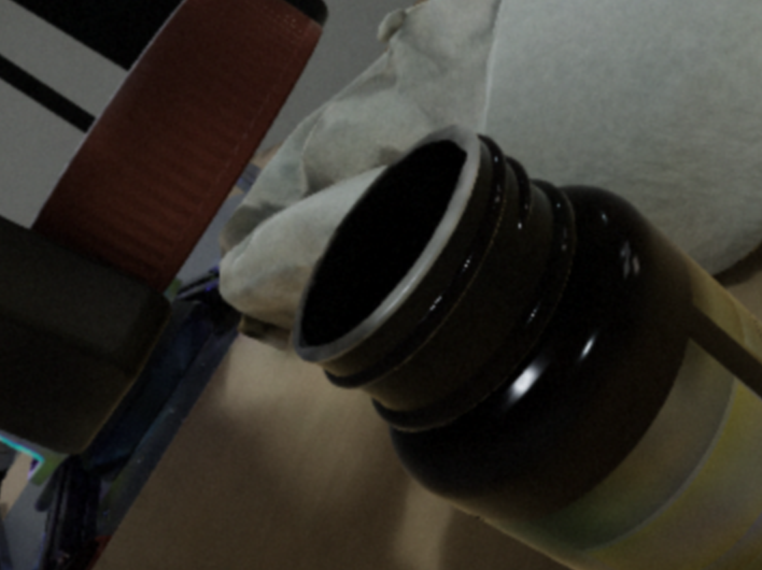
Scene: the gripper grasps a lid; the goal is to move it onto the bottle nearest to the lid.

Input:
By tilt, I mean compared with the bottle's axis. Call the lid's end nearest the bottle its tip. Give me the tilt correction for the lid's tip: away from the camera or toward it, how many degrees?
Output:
Away from the camera, 5°

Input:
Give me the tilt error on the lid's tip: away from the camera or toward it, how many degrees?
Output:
Toward the camera, 5°

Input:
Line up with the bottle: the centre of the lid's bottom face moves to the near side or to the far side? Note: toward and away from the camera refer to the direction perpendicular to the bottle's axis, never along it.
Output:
Far side

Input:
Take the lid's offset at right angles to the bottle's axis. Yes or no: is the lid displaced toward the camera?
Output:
Yes

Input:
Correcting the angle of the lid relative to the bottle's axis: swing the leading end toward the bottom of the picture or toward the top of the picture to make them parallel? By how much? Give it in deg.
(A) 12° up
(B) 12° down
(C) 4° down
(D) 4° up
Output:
C

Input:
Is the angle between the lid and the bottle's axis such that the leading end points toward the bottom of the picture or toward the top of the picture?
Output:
Up
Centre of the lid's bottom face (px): [215, 192]
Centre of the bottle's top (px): [378, 235]
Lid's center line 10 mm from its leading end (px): [123, 139]
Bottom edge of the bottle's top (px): [293, 354]
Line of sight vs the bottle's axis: 71°
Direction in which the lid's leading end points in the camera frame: [0.78, 0.50, 0.37]
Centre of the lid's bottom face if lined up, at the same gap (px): [244, 140]
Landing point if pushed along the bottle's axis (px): [360, 289]
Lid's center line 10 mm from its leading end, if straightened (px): [127, 134]
